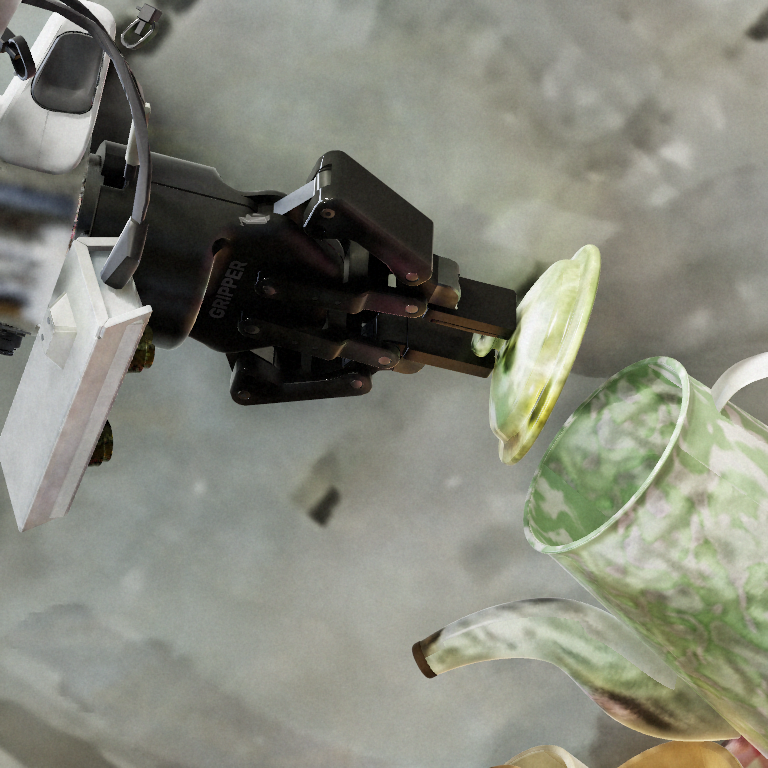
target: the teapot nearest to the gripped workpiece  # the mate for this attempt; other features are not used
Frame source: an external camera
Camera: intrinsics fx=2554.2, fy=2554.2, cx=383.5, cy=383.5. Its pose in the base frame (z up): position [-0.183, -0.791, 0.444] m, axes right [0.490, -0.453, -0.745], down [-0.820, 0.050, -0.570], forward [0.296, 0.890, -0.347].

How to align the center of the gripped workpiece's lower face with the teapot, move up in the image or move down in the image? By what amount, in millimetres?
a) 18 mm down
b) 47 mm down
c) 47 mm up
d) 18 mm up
a

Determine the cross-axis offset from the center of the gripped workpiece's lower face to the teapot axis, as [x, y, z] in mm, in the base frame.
[-23.5, -11.1, 0.0]

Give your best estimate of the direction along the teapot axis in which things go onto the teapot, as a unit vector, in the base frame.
[0.00, 0.00, -1.00]

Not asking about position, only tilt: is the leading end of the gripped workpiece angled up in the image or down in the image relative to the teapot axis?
Up

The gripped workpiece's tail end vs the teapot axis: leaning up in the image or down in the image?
Down

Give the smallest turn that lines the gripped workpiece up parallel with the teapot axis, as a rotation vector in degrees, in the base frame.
[17, 11, 0]

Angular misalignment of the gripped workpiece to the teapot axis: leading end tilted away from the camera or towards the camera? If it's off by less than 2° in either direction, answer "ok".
Towards

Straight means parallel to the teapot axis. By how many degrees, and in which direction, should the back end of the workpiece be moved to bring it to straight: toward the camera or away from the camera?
12.6°, toward the camera

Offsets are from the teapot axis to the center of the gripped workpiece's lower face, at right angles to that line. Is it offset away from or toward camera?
Away

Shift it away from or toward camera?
Toward

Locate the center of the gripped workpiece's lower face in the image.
[553, 356]

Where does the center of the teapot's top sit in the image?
[603, 452]

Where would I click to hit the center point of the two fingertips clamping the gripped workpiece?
[502, 336]

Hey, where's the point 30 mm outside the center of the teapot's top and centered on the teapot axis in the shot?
[550, 410]

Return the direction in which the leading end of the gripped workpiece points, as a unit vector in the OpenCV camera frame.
[0.92, 0.37, 0.12]

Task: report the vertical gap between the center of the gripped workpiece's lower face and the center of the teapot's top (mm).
35 mm

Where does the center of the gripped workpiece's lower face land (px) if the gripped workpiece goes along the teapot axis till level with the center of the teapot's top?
[615, 405]
